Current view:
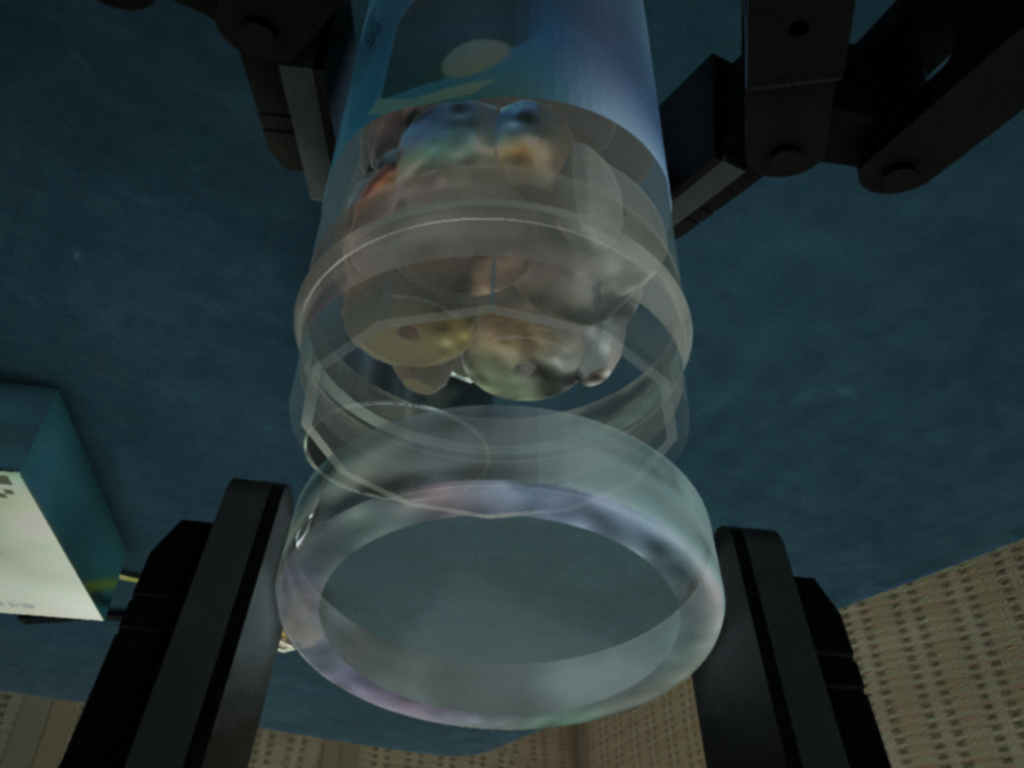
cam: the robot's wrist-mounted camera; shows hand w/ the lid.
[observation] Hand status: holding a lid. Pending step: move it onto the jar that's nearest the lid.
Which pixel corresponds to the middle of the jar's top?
(484, 433)

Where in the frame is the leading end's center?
(501, 556)

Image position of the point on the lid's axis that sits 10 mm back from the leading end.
(498, 622)

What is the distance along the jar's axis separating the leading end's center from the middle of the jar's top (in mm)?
11.9 mm

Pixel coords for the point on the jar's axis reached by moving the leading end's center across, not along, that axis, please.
(481, 515)

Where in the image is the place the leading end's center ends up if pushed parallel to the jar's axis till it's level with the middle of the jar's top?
(503, 479)

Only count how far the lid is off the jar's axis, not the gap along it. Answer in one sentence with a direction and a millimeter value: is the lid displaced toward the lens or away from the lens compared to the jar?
It is displaced 11.7 mm away from the lens.

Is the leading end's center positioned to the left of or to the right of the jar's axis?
right

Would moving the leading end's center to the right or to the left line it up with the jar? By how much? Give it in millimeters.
left, 2.7 mm

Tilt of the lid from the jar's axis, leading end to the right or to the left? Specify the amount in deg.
right, 1.2°

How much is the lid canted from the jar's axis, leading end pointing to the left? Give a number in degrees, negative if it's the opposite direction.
-1.2

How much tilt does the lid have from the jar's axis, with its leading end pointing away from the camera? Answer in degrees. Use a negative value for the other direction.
11.8

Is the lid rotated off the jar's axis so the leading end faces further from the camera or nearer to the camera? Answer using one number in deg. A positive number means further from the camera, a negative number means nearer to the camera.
11.8

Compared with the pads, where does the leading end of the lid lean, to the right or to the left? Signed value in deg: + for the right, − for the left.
0.7
